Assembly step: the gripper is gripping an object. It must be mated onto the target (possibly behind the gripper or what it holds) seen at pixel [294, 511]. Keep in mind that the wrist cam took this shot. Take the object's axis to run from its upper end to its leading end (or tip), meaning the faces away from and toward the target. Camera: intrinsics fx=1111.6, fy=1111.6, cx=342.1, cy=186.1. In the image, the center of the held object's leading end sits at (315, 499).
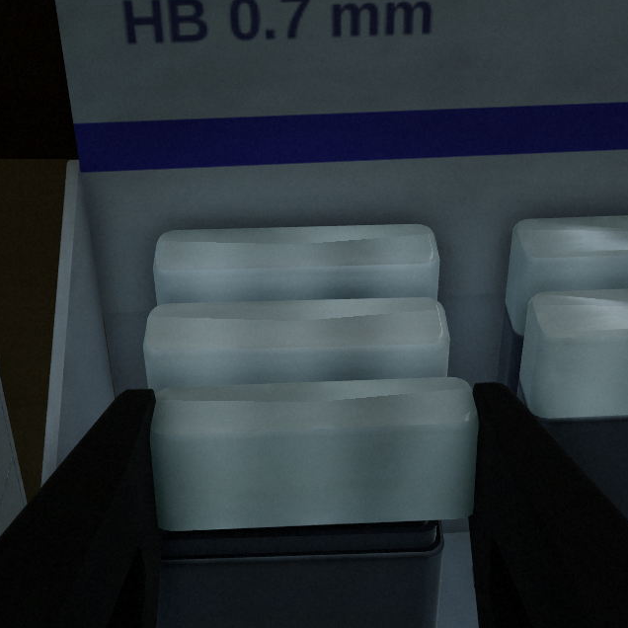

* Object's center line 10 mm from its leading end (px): (313, 419)
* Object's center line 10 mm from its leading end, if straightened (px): (315, 429)
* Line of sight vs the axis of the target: 40°

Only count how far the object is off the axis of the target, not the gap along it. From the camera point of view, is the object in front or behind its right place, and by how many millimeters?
In front, 3.3 mm

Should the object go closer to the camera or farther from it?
Farther
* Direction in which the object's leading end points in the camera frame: [0.01, 0.91, 0.42]
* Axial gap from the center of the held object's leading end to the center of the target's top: 5.6 mm

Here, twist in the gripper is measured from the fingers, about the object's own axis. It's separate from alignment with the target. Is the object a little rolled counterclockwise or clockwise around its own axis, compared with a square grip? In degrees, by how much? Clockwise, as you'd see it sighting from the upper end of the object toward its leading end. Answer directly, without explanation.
Counterclockwise, 1°
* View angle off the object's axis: 49°
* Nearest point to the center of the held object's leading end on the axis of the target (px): (293, 475)

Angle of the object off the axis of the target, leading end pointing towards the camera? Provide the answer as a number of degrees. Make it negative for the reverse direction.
8

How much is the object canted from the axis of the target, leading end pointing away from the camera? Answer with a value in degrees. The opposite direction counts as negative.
-8
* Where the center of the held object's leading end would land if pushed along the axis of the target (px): (315, 535)
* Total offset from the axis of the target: 4.0 mm
